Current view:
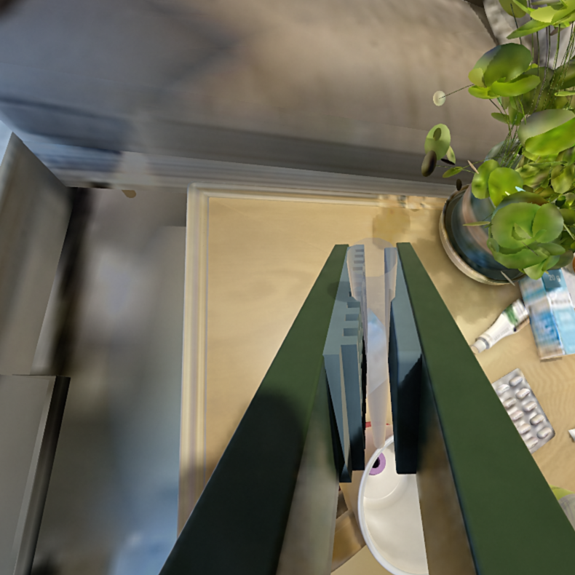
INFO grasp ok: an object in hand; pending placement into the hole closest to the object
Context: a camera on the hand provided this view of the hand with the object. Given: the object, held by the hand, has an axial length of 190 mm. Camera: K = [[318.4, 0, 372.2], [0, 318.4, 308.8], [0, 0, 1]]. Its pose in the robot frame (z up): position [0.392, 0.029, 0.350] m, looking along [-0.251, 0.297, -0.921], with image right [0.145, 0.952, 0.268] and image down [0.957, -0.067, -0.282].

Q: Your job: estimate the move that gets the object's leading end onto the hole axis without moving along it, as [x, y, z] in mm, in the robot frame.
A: [7.1, -0.8, 1.6]
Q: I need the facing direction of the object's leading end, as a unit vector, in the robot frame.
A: [0.27, 0.25, -0.93]
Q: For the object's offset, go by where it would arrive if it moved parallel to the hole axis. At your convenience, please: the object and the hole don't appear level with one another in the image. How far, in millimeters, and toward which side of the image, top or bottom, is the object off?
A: Toward the top, 7.3 mm
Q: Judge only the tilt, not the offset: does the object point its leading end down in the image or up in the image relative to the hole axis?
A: Down
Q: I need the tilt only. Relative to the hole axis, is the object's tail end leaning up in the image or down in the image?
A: Up
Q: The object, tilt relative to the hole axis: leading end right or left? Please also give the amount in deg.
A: Right, 3.9 deg
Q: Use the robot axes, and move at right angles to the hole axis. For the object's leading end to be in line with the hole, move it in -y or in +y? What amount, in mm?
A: -y, 0.8 mm
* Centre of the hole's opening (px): (374, 461)
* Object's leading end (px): (379, 442)
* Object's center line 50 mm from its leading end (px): (378, 429)
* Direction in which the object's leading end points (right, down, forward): [0.02, 0.50, 0.86]
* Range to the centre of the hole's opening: 30.4 cm
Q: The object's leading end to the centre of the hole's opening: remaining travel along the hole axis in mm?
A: Can't tell exactly when looking along the axis: probably 55 to 86 mm. A side view would help.
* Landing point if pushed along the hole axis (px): (373, 452)
